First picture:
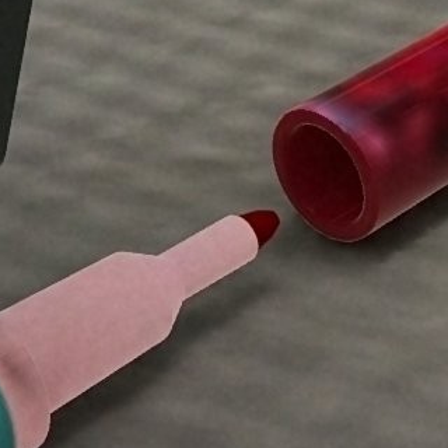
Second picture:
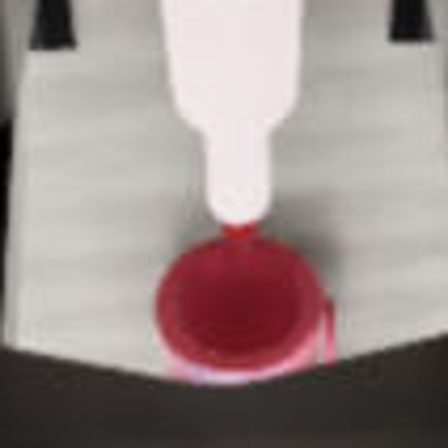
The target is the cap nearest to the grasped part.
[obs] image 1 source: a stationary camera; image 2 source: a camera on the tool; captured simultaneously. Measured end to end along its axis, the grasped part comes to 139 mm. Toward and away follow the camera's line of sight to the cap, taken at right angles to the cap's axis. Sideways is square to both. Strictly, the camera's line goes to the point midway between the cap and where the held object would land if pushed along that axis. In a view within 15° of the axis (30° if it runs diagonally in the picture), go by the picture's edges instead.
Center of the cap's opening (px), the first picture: (321, 176)
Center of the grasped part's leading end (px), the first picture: (273, 218)
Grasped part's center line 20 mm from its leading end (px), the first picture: (130, 301)
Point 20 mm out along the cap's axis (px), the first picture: (183, 258)
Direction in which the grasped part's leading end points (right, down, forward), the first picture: [0.67, -0.39, 0.63]
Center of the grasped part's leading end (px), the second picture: (240, 235)
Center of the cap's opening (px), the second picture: (239, 300)
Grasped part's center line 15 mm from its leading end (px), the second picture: (236, 121)
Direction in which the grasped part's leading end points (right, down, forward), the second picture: [0.02, 0.73, 0.69]
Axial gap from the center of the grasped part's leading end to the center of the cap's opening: 7.2 mm
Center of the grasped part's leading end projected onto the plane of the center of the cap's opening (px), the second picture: (243, 284)
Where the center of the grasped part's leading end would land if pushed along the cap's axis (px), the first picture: (321, 189)

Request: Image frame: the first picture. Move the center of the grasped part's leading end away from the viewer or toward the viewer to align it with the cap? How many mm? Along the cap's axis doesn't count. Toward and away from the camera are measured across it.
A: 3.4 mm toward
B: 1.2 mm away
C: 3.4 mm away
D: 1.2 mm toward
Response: D

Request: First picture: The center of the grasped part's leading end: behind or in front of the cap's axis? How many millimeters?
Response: 1.2 mm behind

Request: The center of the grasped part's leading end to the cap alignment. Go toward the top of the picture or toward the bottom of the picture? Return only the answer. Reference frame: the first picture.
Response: Up

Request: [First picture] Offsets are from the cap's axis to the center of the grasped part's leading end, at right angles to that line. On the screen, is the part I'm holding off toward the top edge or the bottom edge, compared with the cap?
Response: bottom
